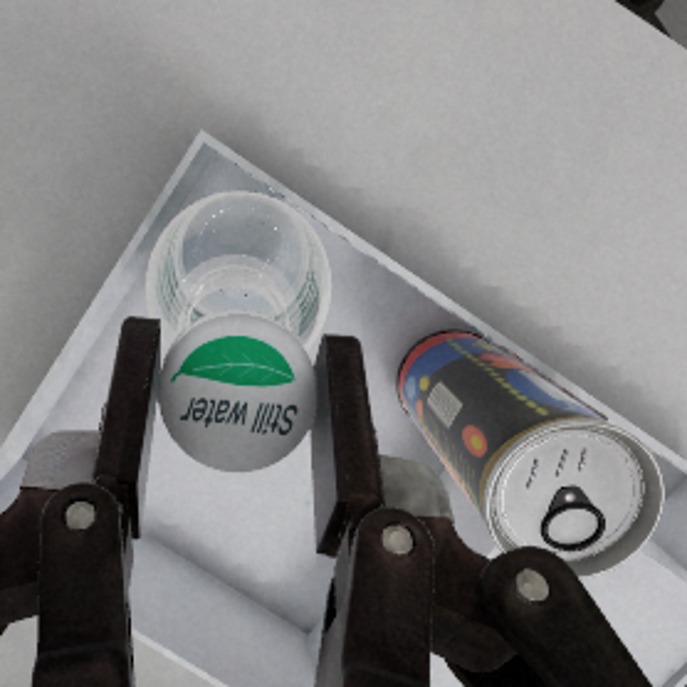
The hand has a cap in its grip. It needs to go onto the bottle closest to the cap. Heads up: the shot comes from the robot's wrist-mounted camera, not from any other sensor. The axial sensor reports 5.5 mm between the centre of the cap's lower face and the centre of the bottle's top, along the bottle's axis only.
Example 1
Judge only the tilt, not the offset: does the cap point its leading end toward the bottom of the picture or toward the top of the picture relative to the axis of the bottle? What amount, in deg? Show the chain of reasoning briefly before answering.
Leading end at (235, 384)
10 mm back along its center line: (237, 390)
If it were straight, that would be at (234, 398)
The difference has a component of 7.7 px toward the top of the picture
At about 4.71 px/mm, that's 7.7 / 4.71 = 1.6 mm
Its tail end leans asin(1.6 / 10) = 9° that way, so its leading end points toward the bottom of the picture
Answer: 9° down

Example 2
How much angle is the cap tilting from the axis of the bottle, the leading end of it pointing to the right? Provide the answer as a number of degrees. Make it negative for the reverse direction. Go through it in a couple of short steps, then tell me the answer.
Leading end at (235, 384)
10 mm back along its center line: (237, 390)
If it were straight, that would be at (234, 398)
The difference has a component of 2.3 px to the right
At about 4.94 px/mm, that's 2.3 / 4.94 = 0.5 mm
Its tail end leans asin(0.5 / 10) = 3° that way, so its leading end points to the left
Answer: -3

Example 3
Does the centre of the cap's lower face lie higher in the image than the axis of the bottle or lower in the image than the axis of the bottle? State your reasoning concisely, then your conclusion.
Leading end at (235, 384), bottle at (233, 335)
Gap along the axis ≈ 5.5 mm
Pushed straight on, it lands at (236, 377)
Its miss has a component of 41.7 px toward the bottom of the picture
Scale that way ≈ 4.33 px/mm
Offset = 41.7 / 4.33 = 9.6 mm
Answer: lower

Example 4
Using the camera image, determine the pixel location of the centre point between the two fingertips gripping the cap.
(238, 355)

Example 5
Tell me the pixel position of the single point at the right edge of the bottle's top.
(291, 336)

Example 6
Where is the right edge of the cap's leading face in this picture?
(310, 385)

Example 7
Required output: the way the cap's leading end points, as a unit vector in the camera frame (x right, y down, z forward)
[0.00, -0.07, 1.00]

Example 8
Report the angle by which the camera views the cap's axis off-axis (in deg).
8

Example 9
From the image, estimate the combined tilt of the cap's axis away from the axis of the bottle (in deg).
10
